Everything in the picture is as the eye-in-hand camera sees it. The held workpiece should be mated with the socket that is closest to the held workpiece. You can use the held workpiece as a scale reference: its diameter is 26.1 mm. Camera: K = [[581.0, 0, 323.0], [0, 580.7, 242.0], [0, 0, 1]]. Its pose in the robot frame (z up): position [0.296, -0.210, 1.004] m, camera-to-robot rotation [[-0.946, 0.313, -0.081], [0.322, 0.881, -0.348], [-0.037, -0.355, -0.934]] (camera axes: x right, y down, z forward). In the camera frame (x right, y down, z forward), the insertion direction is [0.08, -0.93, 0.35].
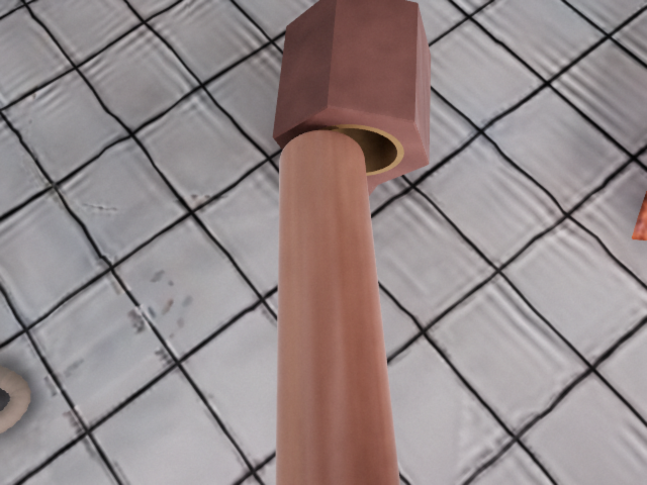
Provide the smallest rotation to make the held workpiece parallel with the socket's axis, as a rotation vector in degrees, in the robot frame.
[-14, 6, -7]

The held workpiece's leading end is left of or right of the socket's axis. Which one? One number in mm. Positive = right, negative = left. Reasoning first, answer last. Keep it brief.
Leading end at x=321, y=159, socket at x=352, y=152
Gap along the axis ≈ 6.2 mm
Pushed straight in, it lands at x=323, y=142
Its miss has a component of 29.7 px left
Scale that way ≈ 3.17 px/mm
Offset = 29.7 / 3.17 = 9.4 mm
Final answer: -9.4

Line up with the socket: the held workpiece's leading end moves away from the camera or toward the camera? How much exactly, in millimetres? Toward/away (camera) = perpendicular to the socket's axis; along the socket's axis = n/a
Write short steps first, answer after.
Leading end at x=321, y=159, socket at x=352, y=152
Gap along the axis ≈ 6.2 mm
Pushed straight in, it lands at x=323, y=142
Its miss has a component of 8.0 px toward the camera
Scale that way ≈ 1.6 px/mm
Offset = 8.0 / 1.6 = 5.0 mm
Final answer: away, 5.0 mm

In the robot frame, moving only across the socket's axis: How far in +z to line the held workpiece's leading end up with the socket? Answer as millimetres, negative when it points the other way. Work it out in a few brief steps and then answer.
Move right ≈ 9.4 mm, along [-0.92, 0.39, -0.05]
Move away from the camera ≈ 5.0 mm, along [0.05, -0.02, -1.00]
z: 9.4 × -0.05 + 5.0 × -1.0 = -5.5 mm
Final answer: -5.5

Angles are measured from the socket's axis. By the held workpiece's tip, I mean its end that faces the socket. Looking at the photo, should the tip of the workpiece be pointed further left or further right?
It should be pointed further right.

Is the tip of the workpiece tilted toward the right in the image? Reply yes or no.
no

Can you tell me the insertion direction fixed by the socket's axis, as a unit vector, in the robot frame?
[-0.39, -0.92, 0.00]

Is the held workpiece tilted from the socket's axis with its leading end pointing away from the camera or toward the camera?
away

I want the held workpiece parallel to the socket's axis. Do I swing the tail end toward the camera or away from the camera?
away
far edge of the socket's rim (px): x=349, y=172
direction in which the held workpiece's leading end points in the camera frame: [-0.04, -0.80, 0.60]
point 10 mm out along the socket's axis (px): x=350, y=180
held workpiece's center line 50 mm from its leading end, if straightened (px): x=307, y=318
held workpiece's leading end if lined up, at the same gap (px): x=351, y=169
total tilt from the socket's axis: 17°
